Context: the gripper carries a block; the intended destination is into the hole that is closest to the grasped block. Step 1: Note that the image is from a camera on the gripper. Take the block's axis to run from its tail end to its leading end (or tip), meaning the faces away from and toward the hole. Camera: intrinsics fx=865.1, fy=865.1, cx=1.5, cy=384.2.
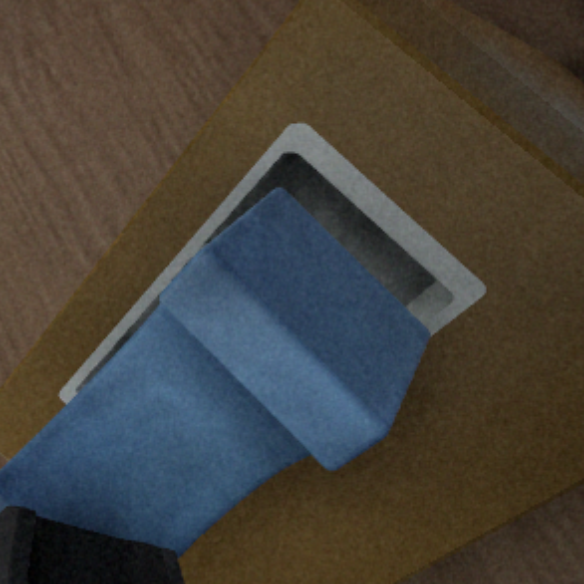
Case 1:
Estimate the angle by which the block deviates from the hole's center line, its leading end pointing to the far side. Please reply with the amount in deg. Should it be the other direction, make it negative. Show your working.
Leading end at x=210, y=390
30 mm back along its center line: x=142, y=486
If it were straight, that would be at x=137, y=500
The difference has a component of 14.0 px to the near side
At about 5.41 px/mm, that's 14.0 / 5.41 = 2.6 mm
Its tail end leans asin(2.6 / 30) = 5° that way, so its leading end points to the far side
=> 5
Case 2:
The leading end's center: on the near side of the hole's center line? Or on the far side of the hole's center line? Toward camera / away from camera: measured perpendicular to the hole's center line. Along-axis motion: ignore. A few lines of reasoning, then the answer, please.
Leading end at x=210, y=390, hole at x=236, y=351
Gap along the axis ≈ 21.3 mm
Pushed straight in, it lands at x=249, y=331
Its miss has a component of 24.0 px to the near side
Scale that way ≈ 4.83 px/mm
Offset = 24.0 / 4.83 = 5.0 mm
=> near side
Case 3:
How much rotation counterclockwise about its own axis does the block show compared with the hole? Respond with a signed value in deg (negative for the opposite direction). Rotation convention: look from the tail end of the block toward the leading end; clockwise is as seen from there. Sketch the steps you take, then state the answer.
Across its leading end, its midline runs from x=143, y=328 to x=278, y=454
Matched to the hole, that would run from x=142, y=329 to x=280, y=453
So it's rolled about 1° clockwise
=> -1
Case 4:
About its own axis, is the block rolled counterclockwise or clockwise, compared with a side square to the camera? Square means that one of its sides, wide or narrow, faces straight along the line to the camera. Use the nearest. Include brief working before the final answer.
Across its leading end, its midline runs from x=143, y=328 to x=278, y=454
Square to the camera, that would run from x=134, y=339 to x=289, y=444
So it's rolled about 10° clockwise
=> clockwise
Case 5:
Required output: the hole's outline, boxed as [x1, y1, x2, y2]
[70, 146, 464, 505]
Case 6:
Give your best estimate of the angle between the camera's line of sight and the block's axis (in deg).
31°
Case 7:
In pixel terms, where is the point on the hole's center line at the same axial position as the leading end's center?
x=196, y=411
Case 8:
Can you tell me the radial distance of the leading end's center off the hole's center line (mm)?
5.0 mm
